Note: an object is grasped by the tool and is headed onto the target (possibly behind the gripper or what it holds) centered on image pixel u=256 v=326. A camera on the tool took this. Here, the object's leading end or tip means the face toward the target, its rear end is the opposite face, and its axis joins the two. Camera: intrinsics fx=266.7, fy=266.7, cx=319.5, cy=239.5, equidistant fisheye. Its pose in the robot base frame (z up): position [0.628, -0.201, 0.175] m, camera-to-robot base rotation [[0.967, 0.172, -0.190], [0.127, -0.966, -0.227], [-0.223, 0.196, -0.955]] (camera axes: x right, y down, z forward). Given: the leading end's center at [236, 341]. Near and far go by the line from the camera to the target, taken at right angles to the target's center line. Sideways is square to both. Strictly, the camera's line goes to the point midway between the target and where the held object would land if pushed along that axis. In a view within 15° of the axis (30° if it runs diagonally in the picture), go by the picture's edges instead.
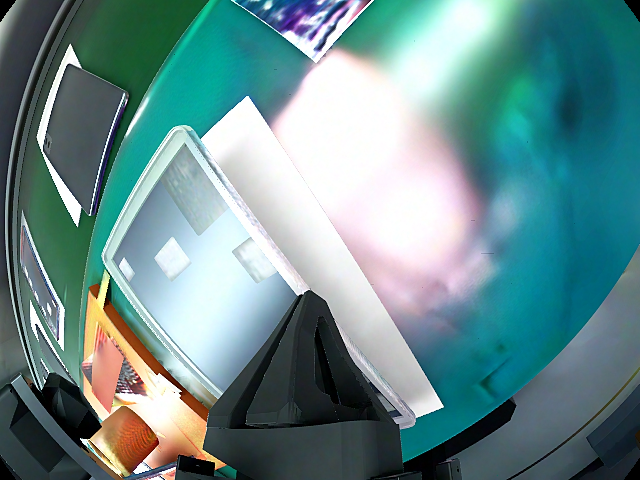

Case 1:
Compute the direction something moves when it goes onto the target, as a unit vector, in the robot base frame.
[0.00, 0.00, -1.00]
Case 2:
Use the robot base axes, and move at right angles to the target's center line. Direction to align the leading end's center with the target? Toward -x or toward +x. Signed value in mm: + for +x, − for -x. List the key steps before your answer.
Move to the right ≈ 3.0 mm, along [0.84, -0.55, 0.00]
Move further from the camera ≈ -1.4 mm, along [-0.55, -0.84, 0.00]
x: 3.0 × 0.84 + -1.4 × -0.55 = 3.3 mm
=> 3.3
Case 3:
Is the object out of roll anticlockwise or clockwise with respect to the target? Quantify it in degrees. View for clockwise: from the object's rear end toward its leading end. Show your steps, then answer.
Across its leading end, its midline runs from [132, 203] to [333, 431]
Matched to the target, that would run from [133, 202] to [332, 431]
So it's rolled about 1° anticlockwise
=> 1° anticlockwise
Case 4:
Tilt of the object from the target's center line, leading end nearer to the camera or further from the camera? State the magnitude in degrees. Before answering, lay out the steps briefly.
If it were straight, the object would be seen about 45° from end-on
It's seen about 56° from end-on
Its rear end leans 56 - 45 = 11° further from the camera, so its leading end points nearer to the camera
=> 11° nearer
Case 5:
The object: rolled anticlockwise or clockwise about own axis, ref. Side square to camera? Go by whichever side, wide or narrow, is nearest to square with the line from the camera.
clockwise
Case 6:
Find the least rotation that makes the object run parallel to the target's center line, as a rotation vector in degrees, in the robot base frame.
[-11, 1, 0]
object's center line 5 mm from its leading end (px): [233, 346]
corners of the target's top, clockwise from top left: [247, 95], [444, 407], [275, 450], [119, 234]
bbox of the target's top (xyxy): [119, 95, 444, 450]
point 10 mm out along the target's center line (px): [250, 332]
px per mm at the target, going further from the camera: 0.9
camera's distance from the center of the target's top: 22.5 cm
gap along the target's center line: 28.1 mm
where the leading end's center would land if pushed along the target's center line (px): [252, 324]
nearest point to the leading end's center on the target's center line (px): [240, 343]
